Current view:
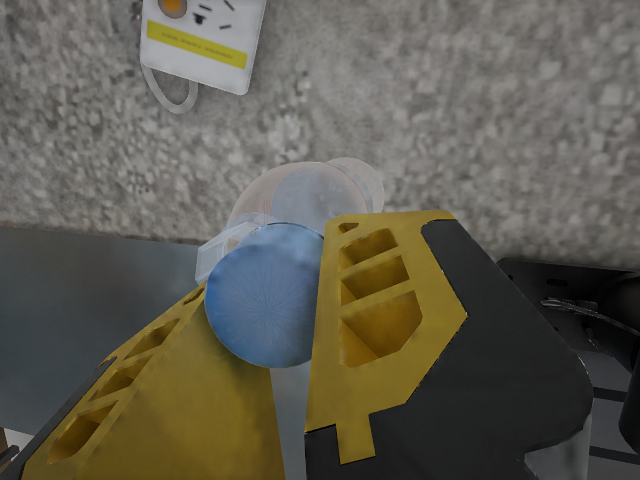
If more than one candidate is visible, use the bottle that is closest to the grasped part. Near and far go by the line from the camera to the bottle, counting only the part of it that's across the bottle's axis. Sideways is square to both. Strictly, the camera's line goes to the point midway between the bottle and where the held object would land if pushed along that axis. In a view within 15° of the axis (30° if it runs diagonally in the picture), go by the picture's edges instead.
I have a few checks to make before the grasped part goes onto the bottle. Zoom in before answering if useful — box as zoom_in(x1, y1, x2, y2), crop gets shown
zoom_in(50, 100, 430, 480)
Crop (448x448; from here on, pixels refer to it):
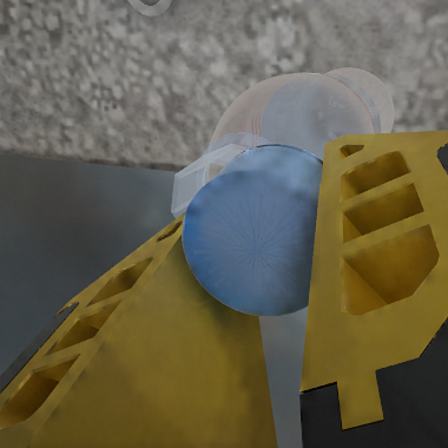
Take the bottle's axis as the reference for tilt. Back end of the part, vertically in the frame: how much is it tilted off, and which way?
5°, down
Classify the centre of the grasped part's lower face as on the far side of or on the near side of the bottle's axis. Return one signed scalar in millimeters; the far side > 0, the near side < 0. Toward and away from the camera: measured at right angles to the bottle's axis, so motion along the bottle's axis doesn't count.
-15.3
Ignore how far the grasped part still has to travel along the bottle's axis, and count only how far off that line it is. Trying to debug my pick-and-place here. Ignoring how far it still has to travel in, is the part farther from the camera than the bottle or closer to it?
Closer
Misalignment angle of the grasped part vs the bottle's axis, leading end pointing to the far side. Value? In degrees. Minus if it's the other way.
1
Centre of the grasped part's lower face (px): [280, 210]
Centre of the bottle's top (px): [216, 207]
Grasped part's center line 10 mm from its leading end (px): [268, 229]
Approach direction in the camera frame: [0.23, -0.23, 0.94]
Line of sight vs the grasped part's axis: 28°
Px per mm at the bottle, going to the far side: 3.4
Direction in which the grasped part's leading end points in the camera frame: [0.16, -0.29, 0.94]
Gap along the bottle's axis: 4.1 mm
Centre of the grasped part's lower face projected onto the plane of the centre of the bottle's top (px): [286, 204]
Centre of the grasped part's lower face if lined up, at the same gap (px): [208, 212]
